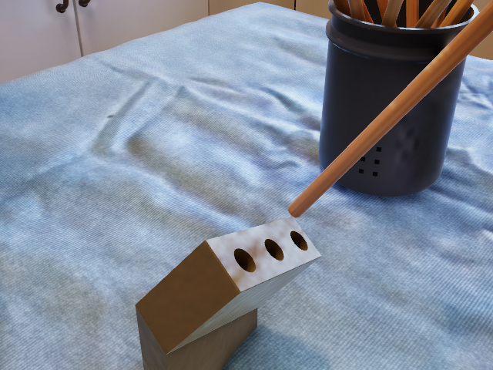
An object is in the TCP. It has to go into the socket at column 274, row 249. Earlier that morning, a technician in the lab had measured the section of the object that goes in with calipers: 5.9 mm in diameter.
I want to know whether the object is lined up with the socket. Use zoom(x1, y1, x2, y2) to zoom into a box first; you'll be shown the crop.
zoom(220, 160, 360, 300)
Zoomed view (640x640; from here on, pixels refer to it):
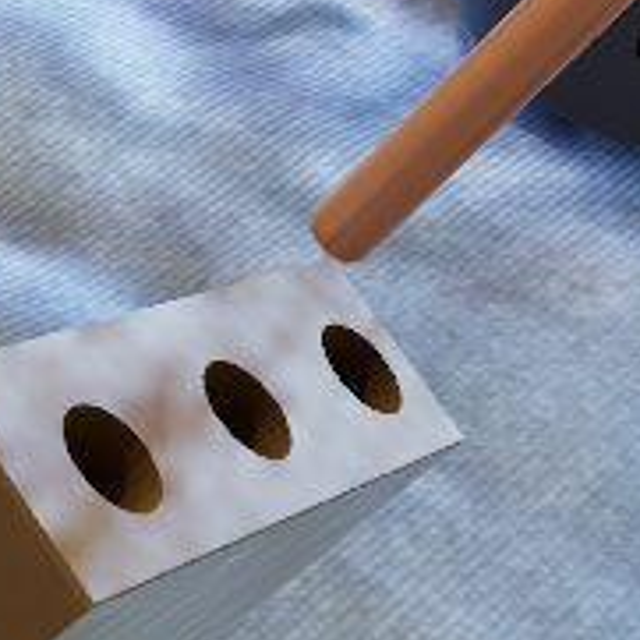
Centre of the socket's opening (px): [247, 409]
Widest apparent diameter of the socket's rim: 122 px
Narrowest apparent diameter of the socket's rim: 57 px
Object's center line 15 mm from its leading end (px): [458, 117]
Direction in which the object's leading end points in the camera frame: [-0.66, 0.69, 0.30]
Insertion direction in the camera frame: [-0.65, 0.62, 0.44]
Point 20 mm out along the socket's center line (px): [423, 260]
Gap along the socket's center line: 1.2 cm
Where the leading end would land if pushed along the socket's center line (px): [228, 332]
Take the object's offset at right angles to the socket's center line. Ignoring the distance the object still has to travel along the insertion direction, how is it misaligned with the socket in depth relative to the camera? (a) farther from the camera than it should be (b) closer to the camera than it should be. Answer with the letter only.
a
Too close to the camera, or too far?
Too far.
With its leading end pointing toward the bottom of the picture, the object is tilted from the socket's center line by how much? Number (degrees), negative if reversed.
4
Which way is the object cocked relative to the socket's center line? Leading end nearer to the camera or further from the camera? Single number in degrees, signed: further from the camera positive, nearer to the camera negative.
-8
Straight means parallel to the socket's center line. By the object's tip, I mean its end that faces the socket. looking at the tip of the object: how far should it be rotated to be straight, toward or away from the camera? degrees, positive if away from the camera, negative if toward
+8°
